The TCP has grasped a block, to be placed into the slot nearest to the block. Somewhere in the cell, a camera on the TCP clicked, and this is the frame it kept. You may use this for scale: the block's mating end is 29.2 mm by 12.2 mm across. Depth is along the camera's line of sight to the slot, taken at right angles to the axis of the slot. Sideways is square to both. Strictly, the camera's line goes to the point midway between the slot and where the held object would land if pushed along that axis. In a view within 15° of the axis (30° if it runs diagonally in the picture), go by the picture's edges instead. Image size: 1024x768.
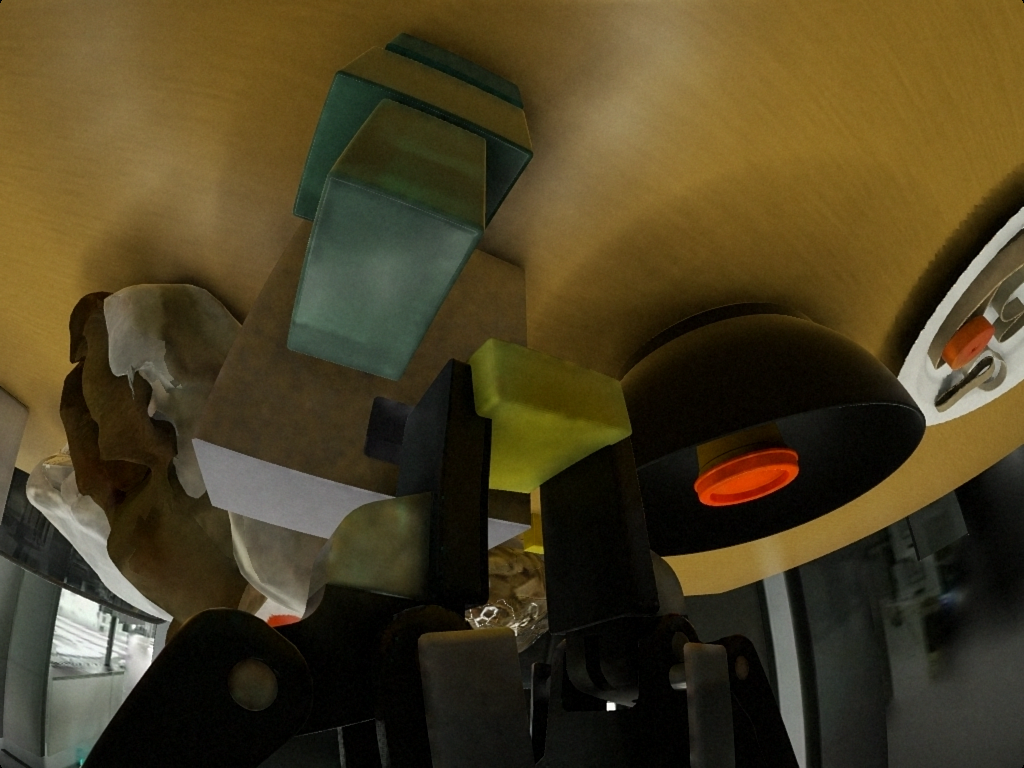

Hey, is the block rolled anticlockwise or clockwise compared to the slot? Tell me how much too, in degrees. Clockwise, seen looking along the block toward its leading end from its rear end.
Anticlockwise, 7°

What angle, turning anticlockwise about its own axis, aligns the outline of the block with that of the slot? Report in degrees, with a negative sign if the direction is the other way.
-7

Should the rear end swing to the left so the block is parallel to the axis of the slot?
Yes

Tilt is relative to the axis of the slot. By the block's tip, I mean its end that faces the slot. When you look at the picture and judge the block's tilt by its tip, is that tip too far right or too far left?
The tip is too far left.

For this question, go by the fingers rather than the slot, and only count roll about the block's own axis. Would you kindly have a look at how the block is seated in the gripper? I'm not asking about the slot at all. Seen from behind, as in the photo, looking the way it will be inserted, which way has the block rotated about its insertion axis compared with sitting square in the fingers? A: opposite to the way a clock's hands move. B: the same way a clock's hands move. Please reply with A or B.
A

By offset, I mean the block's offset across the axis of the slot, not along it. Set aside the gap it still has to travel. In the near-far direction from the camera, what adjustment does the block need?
Move it farther from the camera.

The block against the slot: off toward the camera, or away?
toward the camera

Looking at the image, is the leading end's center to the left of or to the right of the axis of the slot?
Right

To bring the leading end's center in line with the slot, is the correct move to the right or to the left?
Left

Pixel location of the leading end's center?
(470, 462)

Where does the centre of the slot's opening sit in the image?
(438, 443)

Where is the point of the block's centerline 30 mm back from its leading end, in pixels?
(557, 394)

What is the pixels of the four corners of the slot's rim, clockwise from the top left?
(375, 393), (503, 432), (502, 490), (362, 455)

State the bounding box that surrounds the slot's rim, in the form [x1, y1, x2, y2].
[362, 393, 503, 490]

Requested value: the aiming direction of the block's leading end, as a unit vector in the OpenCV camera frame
[-0.54, 0.50, 0.67]

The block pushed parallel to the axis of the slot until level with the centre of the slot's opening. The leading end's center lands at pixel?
(461, 471)

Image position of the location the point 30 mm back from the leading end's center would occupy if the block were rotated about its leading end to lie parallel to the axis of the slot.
(548, 390)
